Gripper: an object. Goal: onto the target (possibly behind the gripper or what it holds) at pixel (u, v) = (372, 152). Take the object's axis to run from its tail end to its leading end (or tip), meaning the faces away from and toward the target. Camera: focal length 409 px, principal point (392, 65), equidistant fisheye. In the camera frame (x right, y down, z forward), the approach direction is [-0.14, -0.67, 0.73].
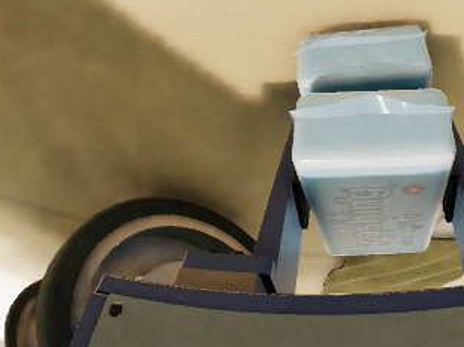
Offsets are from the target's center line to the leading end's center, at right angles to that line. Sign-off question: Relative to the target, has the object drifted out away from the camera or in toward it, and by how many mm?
In toward the camera, 3.1 mm
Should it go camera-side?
No.
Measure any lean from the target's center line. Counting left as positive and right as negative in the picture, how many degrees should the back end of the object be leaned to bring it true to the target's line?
-4°
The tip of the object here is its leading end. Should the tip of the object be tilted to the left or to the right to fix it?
The tip should be tilted to the left.
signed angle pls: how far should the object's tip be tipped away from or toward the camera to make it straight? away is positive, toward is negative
+4°
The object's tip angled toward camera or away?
toward
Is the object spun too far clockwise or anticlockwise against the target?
clockwise
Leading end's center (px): (373, 159)
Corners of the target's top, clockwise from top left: (299, 83), (430, 69), (421, 197), (333, 207)
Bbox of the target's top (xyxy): [299, 69, 430, 207]
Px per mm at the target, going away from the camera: 1.3
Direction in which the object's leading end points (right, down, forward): [-0.07, -0.72, 0.69]
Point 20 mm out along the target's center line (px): (377, 191)
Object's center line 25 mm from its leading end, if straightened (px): (380, 210)
